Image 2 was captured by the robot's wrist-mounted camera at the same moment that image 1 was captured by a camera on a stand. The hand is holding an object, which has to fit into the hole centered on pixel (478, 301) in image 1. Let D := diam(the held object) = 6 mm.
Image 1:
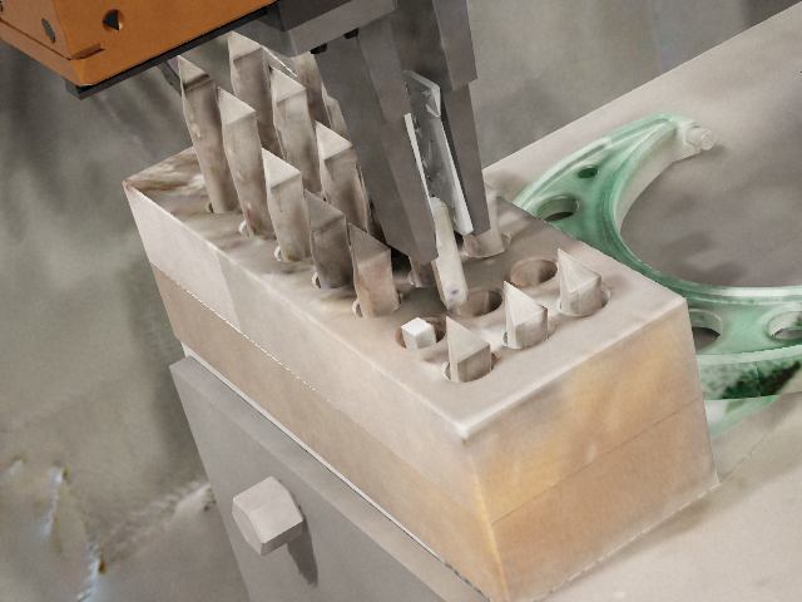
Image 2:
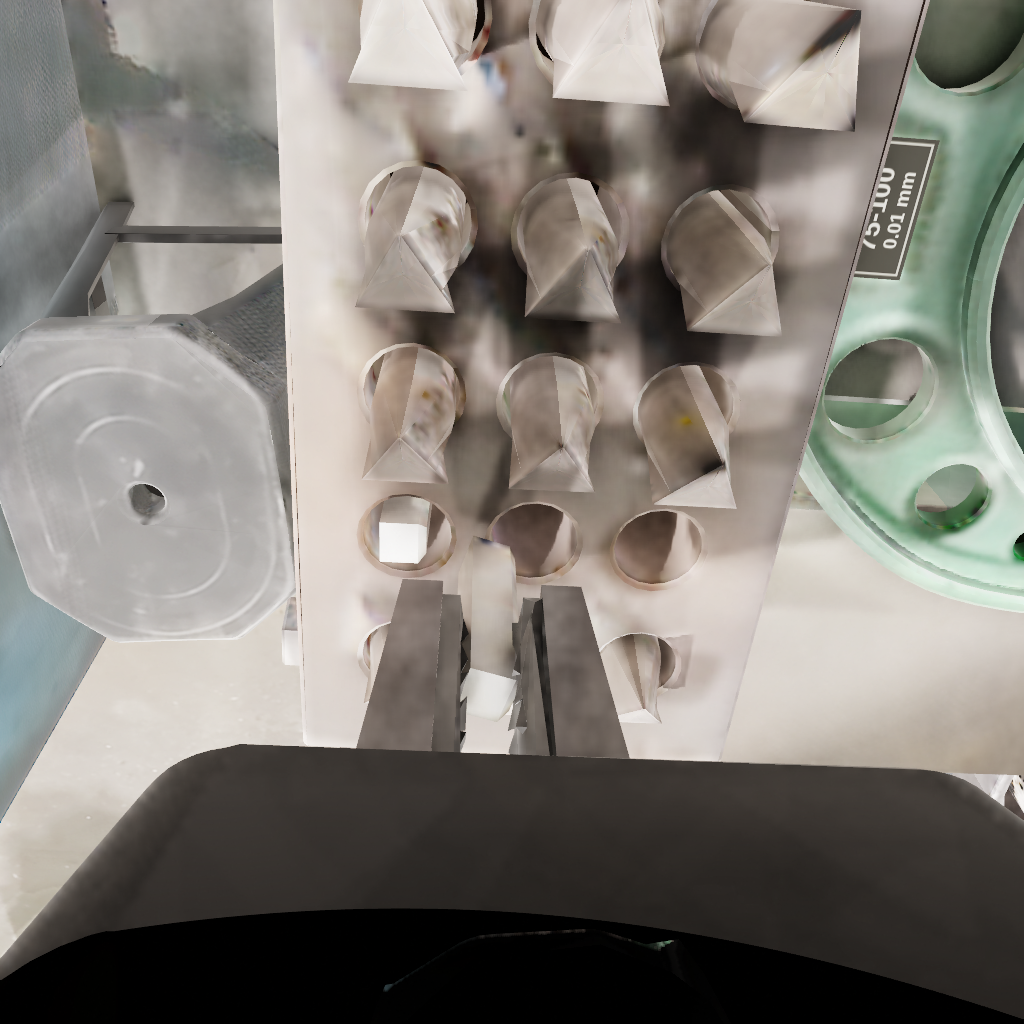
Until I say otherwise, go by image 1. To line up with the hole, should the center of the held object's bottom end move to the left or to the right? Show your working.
Leading end at [455, 300], hole at [478, 301]
Gap along the axis ≈ 3.9 mm
Pushed straight in, it lands at [459, 313]
Its miss has a component of 21.5 px to the left
Scale that way ≈ 4.14 px/mm
Offset = 21.5 / 4.14 = 5.2 mm
Answer: right
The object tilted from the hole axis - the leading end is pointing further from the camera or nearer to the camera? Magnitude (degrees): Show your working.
Leading end at [455, 300]
20 mm back along its center line: [437, 228]
If it were straight, that would be at [438, 229]
The difference has a component of 1.0 px further from the camera
At about 2.11 px/mm, that's 1.0 / 2.11 = 0.5 mm
Its tail end leans asin(0.5 / 20) = 1° that way, so its leading end points nearer to the camera
Answer: 1° nearer
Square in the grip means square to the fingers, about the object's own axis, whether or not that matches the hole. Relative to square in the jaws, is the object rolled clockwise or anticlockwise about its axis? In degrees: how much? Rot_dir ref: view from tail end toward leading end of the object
16° clockwise
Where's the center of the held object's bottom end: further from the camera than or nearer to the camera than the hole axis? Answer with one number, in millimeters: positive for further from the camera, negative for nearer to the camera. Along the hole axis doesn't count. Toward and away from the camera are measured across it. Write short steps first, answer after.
Image 1: leading end at [455, 300], hole at [478, 301]
Image 2: leading end at [487, 560], hole at [533, 544]
Let g be the gap along the axis, d the offset away from image 1's camera, and s the offset to the right in image 1
s ≈ -5.2 mm
In image 1 it looks 1.6 mm out along the axis: 0.85 g + 0.53 d = 1.6
In image 2 it looks 1.7 mm out along the axis: 0.54 g - 0.69 d + 0.49 s = 1.7
Solving: g = 3.8 mm, d = -3.1 mm
Answer: -3.1
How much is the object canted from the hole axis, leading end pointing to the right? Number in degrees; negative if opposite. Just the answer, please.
0
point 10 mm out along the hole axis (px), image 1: [470, 267]
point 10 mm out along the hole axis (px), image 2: [536, 587]
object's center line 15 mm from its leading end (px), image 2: [488, 629]
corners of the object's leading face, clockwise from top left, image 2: [473, 535], [517, 548], [501, 585], [458, 572]
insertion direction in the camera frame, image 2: [-0.02, -0.51, 0.86]
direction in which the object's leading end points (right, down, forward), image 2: [-0.02, -0.49, 0.87]
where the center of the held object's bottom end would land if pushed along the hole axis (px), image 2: [488, 544]
